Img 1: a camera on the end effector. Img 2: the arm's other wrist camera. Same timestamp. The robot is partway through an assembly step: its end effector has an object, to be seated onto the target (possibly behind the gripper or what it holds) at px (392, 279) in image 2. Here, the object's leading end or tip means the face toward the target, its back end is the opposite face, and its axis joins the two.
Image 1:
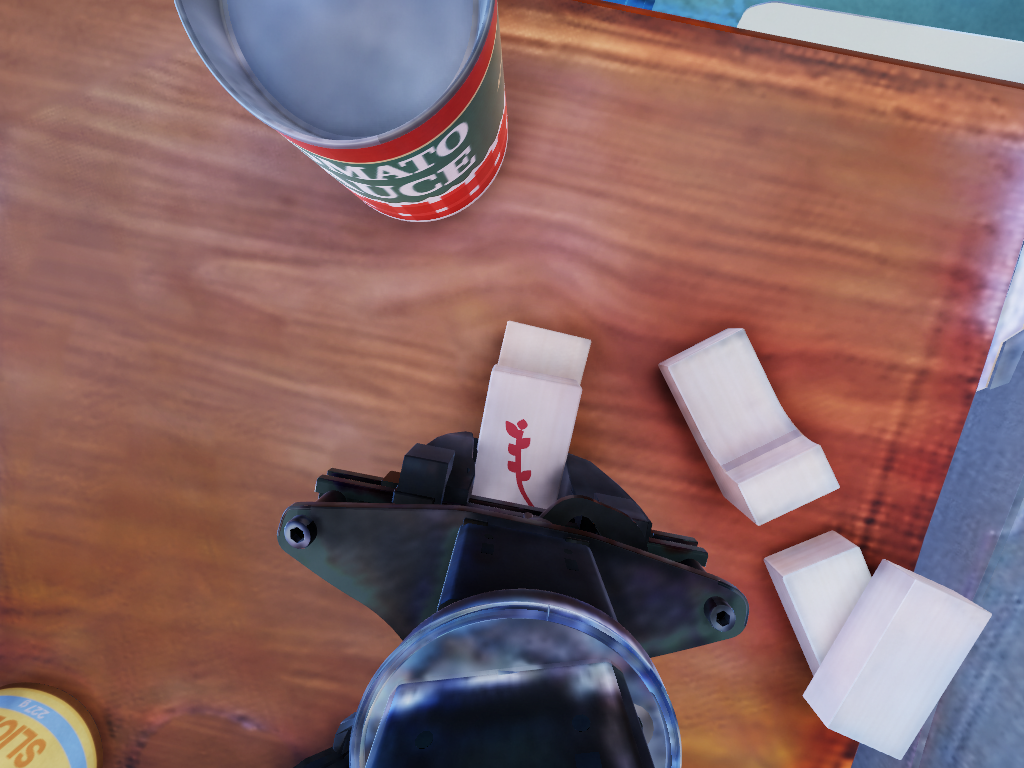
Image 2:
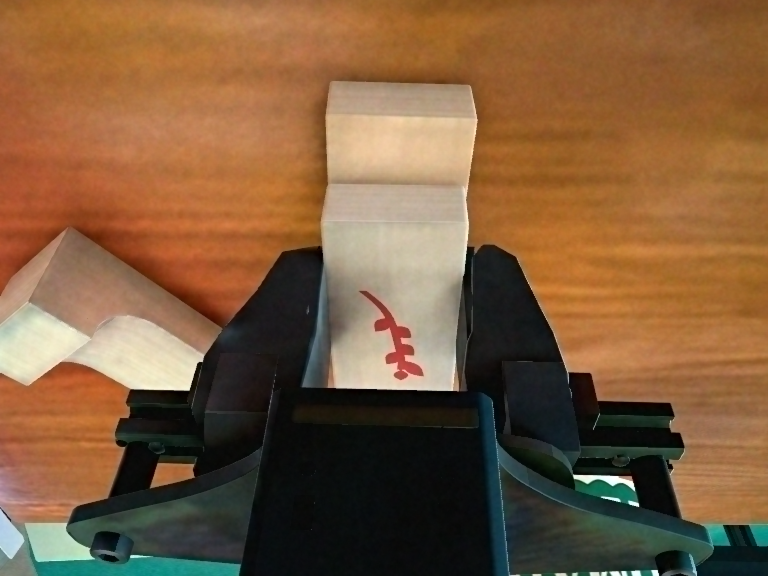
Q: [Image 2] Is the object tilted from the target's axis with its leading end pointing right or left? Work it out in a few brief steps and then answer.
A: Leading end at [394, 290]
10 mm back along its center line: [394, 318]
If it were straight, that would be at [395, 320]
The difference has a component of 1.2 px left
At about 4.31 px/mm, that's 1.2 / 4.31 = 0.3 mm
Its back end leans asin(0.3 / 10) = 2° that way, so its leading end points right
Answer: Right

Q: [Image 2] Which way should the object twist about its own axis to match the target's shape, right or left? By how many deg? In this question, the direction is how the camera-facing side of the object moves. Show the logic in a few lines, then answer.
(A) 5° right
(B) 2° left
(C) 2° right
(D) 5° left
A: Across its leading end, its midline runs from [334, 289] to [455, 291]
Matched to the target, that would run from [334, 287] to [455, 292]
So it's rolled about 2° left
Answer: C

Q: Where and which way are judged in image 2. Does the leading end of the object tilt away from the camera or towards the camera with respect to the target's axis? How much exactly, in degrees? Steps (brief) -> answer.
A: If it were straight, the object would be seen about 45° from end-on
It's seen about 41° from end-on
Its back end leans 45 - 41 = 4° towards the camera, so its leading end points away from the camera
Answer: Away, 4°
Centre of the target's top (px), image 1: [520, 450]
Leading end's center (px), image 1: [518, 453]
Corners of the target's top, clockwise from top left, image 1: [507, 319], [593, 339], [533, 573], [452, 554]
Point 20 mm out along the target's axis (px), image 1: [519, 466]
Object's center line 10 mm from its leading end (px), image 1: [518, 463]
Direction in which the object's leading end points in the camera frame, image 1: [0.02, -0.18, 0.98]
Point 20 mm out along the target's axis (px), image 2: [393, 340]
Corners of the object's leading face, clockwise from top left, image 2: [326, 182], [465, 184], [448, 374], [340, 372]
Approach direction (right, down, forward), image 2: [0.00, -0.70, 0.72]
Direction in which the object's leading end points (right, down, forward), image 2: [0.03, -0.66, 0.75]
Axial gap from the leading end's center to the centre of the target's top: 4.0 mm
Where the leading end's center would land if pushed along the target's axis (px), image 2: [394, 278]
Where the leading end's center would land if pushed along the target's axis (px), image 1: [519, 450]
